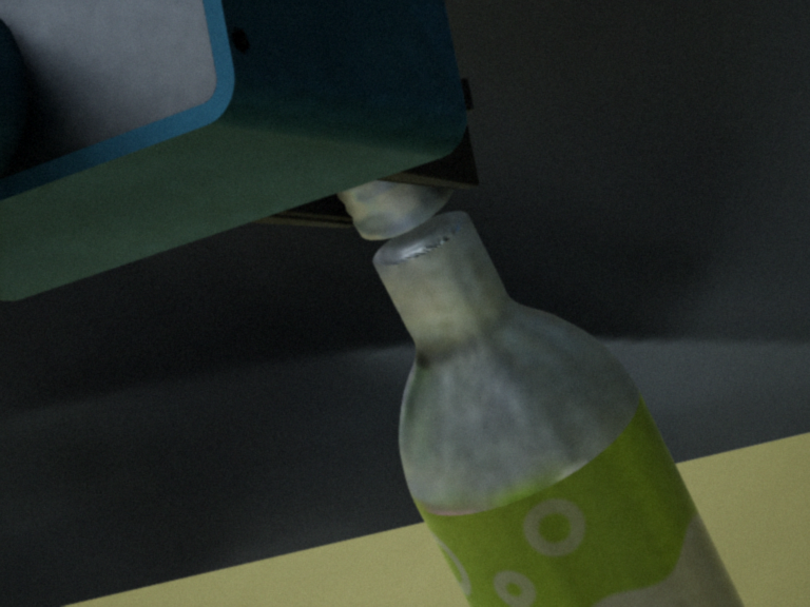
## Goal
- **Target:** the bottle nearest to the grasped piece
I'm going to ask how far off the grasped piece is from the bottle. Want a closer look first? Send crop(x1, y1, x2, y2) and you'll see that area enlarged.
crop(270, 90, 480, 300)
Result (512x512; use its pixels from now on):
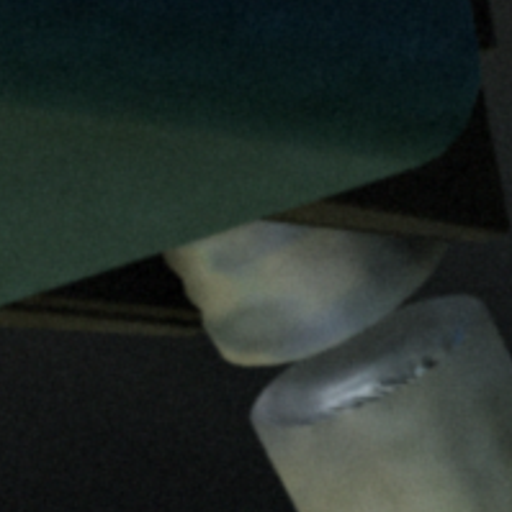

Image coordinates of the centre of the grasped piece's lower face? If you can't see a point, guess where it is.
(341, 289)

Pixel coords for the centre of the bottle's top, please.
(367, 363)

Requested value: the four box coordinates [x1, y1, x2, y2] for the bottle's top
[250, 294, 485, 432]

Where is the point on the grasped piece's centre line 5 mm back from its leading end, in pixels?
(318, 252)

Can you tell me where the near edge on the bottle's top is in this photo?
(385, 398)

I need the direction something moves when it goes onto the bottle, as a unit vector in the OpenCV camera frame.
[0.44, 0.84, 0.32]

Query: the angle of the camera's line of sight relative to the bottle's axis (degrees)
73

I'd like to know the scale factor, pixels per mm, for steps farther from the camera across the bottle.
2.9

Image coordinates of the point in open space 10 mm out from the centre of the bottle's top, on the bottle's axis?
(325, 281)

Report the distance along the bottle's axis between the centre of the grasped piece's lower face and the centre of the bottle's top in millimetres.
3.8 mm

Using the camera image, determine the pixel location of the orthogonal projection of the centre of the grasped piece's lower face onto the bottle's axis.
(351, 331)

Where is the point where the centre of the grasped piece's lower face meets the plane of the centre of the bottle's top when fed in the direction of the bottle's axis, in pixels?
(357, 320)

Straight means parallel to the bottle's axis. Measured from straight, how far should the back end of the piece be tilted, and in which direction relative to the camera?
5°, away from the camera

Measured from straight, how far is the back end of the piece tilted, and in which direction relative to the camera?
5°, toward the camera

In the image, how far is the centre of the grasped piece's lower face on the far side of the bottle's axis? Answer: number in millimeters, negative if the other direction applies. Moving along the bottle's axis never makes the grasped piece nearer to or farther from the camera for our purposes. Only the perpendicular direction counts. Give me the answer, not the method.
15.2

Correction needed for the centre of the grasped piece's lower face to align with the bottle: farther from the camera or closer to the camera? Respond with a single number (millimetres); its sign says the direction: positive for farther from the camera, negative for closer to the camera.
-15.2
